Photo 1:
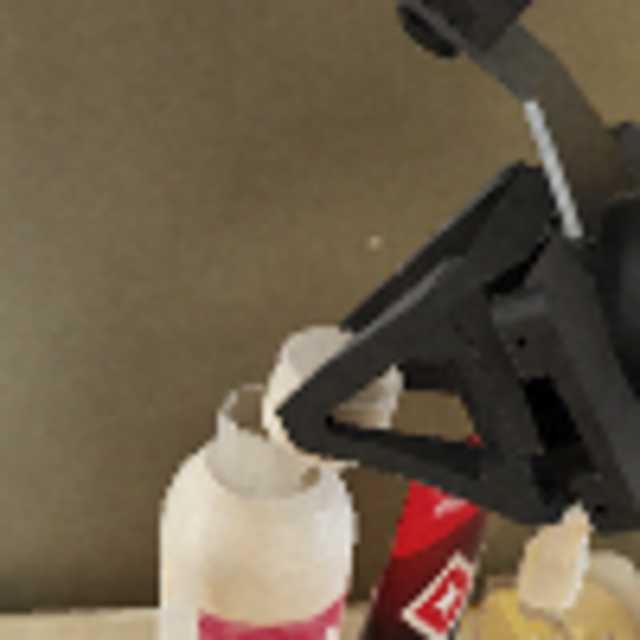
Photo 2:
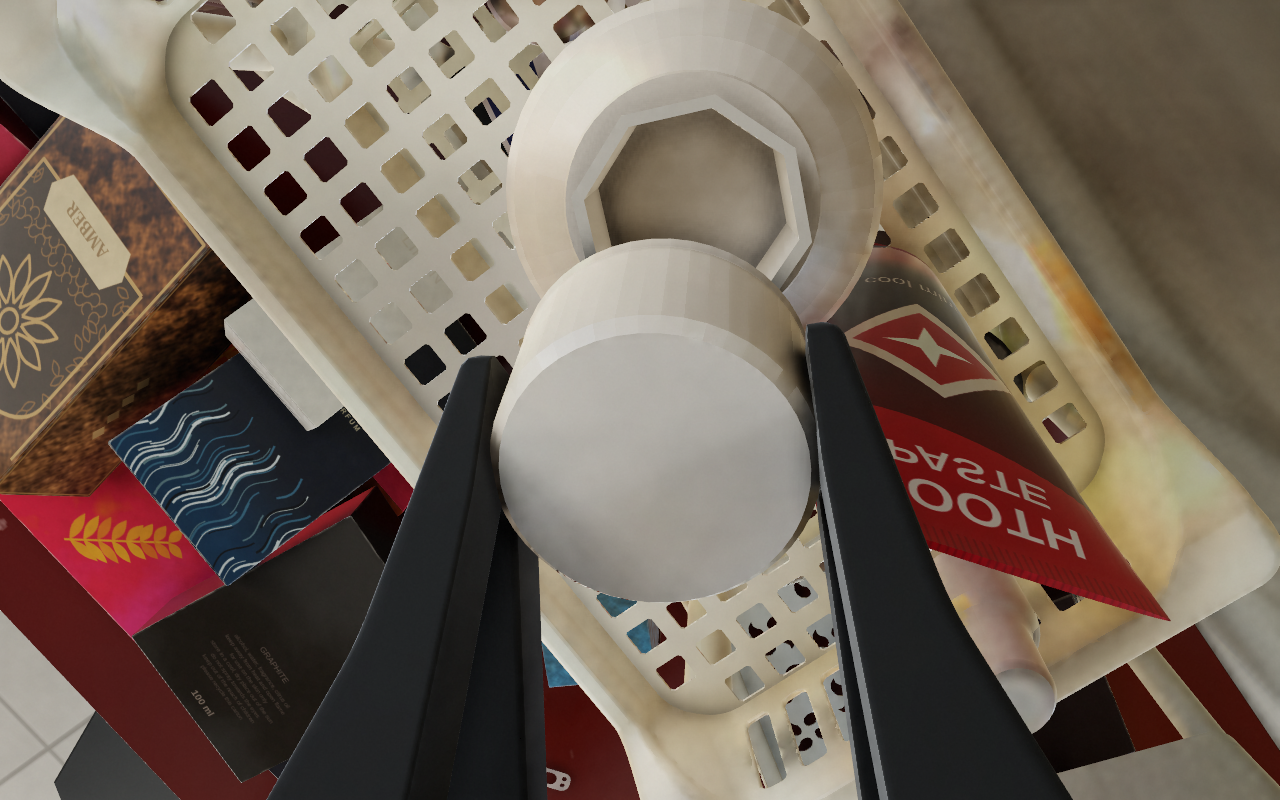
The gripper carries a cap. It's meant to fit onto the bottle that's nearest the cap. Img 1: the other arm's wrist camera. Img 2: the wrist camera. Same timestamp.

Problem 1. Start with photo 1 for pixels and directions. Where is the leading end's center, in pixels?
[322, 424]
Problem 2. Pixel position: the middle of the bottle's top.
[268, 411]
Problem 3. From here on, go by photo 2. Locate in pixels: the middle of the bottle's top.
[691, 220]
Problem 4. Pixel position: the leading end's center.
[664, 378]
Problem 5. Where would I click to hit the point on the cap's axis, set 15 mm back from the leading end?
[657, 441]
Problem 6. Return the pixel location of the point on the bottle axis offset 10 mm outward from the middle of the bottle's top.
[690, 229]
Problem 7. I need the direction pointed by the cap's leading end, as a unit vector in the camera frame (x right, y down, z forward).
[0.07, -0.45, 0.89]
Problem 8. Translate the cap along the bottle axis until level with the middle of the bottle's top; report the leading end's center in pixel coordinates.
[666, 368]
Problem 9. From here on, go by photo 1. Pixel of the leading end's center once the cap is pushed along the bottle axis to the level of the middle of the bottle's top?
[320, 438]
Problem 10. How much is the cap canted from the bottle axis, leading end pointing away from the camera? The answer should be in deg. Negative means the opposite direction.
+6
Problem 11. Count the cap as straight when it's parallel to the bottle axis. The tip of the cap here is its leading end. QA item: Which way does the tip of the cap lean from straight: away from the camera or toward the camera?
The tip leans 6° away from the camera.
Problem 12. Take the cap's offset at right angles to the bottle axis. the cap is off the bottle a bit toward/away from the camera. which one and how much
toward, 10.0 mm
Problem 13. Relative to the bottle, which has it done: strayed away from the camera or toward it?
toward
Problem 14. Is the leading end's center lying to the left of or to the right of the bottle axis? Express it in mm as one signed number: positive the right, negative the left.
+15.2
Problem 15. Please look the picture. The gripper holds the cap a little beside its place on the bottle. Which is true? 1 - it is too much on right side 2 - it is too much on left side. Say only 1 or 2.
1
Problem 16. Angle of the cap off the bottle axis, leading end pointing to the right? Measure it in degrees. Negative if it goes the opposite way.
-10
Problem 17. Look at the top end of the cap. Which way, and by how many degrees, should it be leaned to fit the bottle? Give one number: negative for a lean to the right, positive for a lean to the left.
+10°
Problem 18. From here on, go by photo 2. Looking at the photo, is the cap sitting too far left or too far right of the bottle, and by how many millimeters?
Too far left, 2.8 mm
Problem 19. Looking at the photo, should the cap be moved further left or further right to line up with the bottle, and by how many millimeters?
Further right, 2.8 mm
